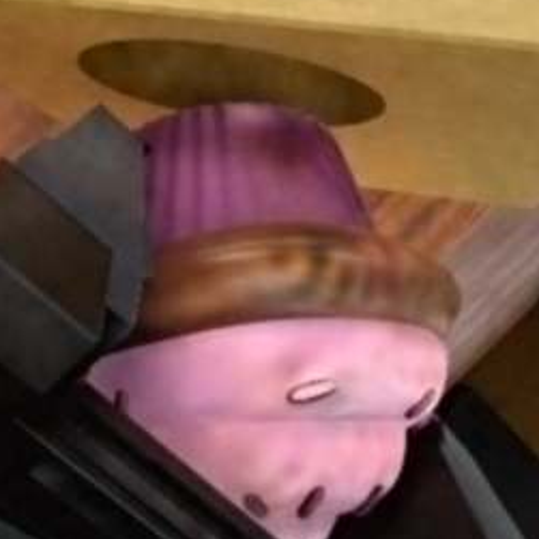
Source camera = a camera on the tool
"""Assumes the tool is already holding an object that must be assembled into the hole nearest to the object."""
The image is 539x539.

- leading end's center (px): (221, 152)
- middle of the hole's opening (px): (229, 89)
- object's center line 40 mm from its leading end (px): (251, 456)
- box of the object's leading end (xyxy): [107, 96, 335, 196]
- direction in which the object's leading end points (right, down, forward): [-0.08, -0.93, 0.37]
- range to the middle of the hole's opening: 11.1 cm
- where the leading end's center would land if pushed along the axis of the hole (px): (229, 101)
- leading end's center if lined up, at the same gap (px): (221, 143)

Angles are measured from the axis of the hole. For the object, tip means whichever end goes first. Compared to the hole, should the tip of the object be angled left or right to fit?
Right.

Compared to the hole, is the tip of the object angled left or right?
Left.

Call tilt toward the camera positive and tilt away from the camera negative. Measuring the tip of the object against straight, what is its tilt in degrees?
-17°

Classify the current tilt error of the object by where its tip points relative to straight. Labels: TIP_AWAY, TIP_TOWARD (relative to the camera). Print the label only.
TIP_AWAY

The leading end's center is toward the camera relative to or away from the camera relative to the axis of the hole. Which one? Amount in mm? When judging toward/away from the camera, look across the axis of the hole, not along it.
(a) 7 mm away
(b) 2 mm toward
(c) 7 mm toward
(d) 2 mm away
a
